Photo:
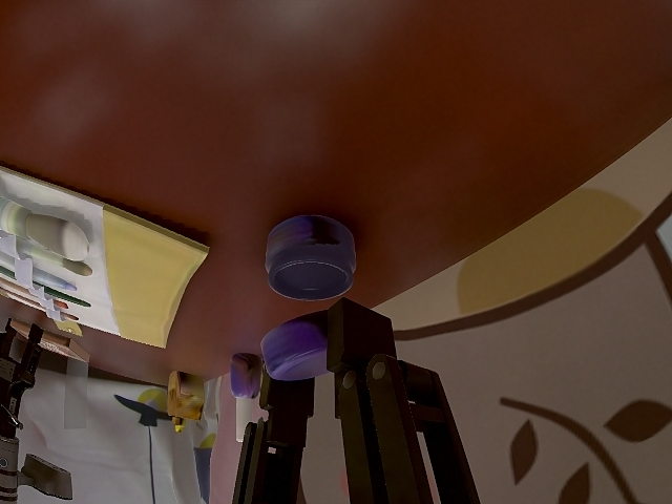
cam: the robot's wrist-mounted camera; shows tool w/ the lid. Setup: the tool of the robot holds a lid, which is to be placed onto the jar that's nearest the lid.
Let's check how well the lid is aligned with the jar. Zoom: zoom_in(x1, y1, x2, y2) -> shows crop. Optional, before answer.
zoom_in(210, 220, 400, 410)
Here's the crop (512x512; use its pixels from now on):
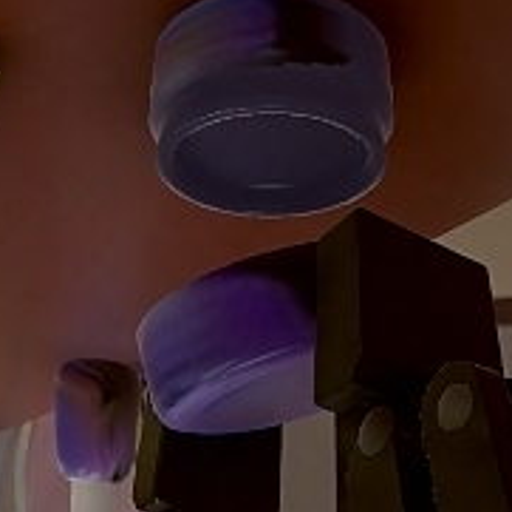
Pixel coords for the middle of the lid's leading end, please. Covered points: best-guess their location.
(276,309)
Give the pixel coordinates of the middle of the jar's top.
(271,169)
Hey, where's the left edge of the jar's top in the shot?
(155,169)
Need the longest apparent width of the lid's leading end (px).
283 px
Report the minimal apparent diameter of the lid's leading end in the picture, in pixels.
99 px
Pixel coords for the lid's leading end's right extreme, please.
(409,272)
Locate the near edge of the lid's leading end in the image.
(273,250)
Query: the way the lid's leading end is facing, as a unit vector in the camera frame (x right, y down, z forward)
[-0.31, -0.77, 0.55]
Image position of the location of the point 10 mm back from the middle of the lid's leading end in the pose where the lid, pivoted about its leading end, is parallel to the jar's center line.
(278,388)
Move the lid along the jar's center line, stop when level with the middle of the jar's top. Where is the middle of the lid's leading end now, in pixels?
(274,168)
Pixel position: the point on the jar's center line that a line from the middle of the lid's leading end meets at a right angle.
(273,309)
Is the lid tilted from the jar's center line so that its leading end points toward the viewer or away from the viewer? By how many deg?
Away, 2 deg
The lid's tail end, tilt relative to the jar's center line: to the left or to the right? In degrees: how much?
Right, 15 deg
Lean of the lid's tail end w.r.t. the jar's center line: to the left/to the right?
Right
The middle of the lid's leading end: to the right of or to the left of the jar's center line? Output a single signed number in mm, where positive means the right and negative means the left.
0.4
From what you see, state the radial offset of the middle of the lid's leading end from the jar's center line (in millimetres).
0.4 mm
